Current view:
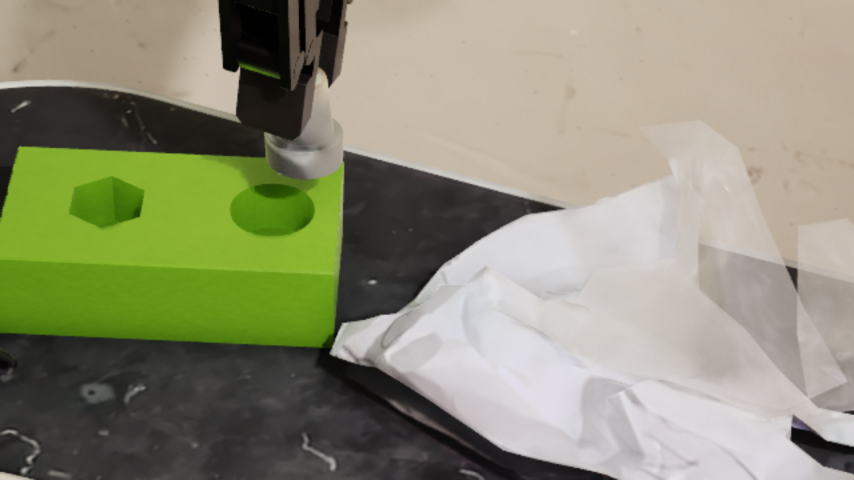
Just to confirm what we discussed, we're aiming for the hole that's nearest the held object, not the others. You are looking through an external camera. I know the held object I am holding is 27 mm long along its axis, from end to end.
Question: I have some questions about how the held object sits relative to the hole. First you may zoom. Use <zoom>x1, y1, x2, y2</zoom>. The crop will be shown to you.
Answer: <zoom>170, 60, 420, 310</zoom>
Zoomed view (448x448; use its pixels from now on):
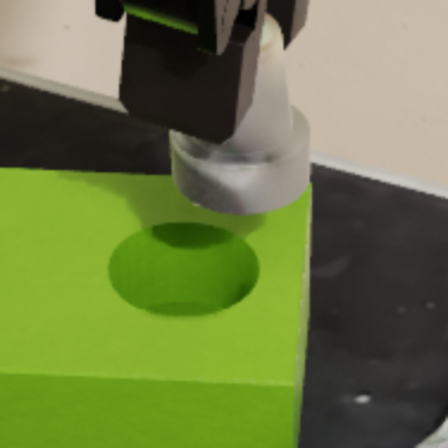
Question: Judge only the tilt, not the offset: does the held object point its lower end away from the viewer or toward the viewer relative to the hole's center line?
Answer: toward
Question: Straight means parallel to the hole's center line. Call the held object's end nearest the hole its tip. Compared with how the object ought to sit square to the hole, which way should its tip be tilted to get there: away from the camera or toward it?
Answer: Away from the camera
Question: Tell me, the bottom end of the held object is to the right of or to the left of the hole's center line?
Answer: right
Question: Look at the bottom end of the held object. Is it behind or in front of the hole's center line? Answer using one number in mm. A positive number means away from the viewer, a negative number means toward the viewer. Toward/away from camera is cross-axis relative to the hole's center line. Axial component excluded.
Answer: -4
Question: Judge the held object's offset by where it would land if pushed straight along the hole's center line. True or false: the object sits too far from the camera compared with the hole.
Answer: False
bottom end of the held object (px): (241, 177)
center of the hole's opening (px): (183, 268)
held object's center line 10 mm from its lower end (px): (242, 120)
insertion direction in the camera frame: [-0.04, 0.75, 0.66]
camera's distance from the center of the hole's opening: 65.7 cm
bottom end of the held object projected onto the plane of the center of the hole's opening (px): (240, 283)
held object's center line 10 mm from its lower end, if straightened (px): (241, 123)
